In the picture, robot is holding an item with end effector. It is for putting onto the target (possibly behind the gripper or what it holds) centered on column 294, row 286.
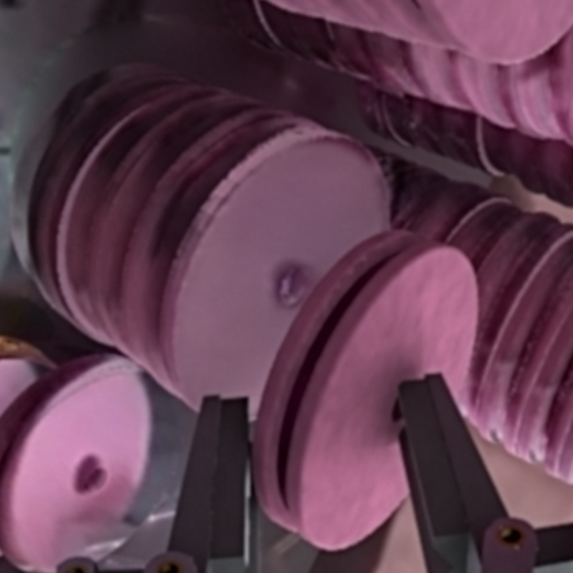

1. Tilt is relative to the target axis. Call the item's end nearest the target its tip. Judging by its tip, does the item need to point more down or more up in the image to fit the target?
up
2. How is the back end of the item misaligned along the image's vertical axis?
Tilted up
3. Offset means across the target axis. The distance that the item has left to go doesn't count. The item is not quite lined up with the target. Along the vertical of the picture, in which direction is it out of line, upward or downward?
Downward
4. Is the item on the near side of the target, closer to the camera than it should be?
No
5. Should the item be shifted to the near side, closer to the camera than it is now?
Yes
